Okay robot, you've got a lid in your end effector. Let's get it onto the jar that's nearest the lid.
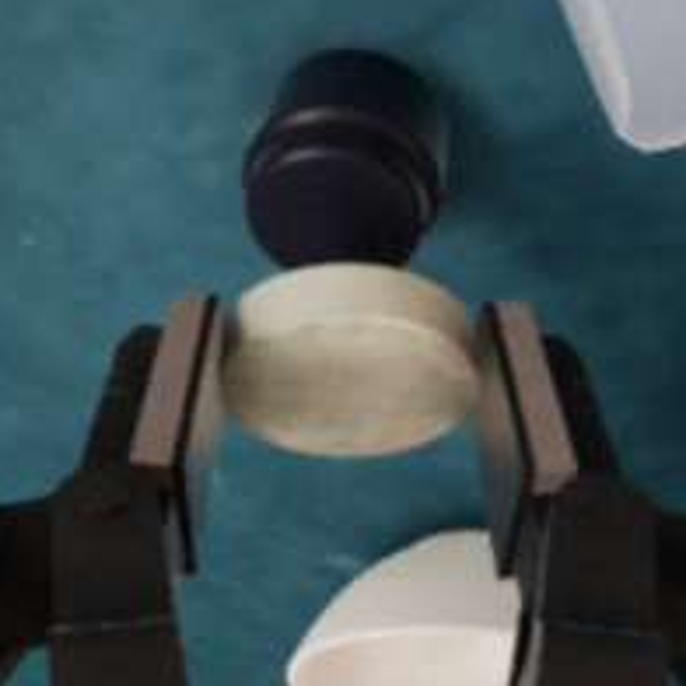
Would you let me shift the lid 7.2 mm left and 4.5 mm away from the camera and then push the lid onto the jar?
No. Swing the lid's back end 9.6° left and 6.2° toward the camera, pivoting on its leading end. Then make that move, and push it straight on.
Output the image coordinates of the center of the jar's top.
(331, 224)
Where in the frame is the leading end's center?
(347, 342)
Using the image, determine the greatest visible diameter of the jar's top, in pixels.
181
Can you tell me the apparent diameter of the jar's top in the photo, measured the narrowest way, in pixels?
137
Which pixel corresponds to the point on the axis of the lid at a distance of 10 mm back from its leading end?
(347, 395)
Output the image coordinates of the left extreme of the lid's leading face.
(220, 329)
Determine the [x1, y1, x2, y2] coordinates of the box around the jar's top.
[244, 150, 421, 290]
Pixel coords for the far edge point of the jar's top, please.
(318, 288)
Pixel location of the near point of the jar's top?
(346, 151)
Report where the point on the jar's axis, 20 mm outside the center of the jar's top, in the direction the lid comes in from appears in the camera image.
(312, 297)
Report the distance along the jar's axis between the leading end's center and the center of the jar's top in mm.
32.6 mm
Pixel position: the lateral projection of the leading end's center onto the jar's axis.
(299, 350)
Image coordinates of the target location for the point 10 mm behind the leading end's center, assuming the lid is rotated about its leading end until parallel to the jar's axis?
(338, 390)
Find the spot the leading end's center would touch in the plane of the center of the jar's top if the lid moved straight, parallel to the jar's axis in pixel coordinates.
(373, 215)
